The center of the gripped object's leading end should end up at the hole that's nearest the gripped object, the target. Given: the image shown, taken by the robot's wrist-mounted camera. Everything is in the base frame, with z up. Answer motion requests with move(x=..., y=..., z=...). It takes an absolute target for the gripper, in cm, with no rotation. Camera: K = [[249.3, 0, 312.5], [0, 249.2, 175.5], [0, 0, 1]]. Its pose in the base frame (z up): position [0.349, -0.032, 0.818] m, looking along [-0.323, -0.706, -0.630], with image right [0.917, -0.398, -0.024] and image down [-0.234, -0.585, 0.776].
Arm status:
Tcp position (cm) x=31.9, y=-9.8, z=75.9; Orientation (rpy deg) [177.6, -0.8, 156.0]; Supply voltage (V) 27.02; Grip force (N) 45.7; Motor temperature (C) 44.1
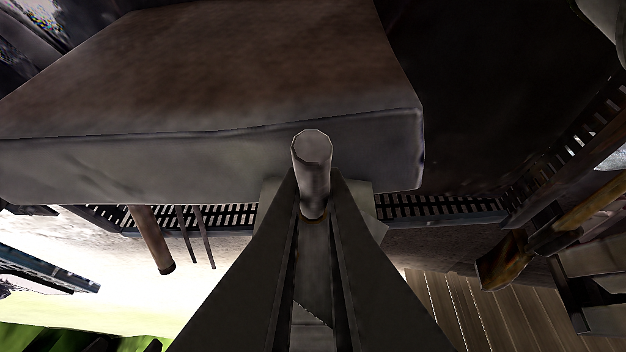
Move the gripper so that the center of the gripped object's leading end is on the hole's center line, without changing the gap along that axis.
move(x=31.9, y=-9.8, z=75.8)
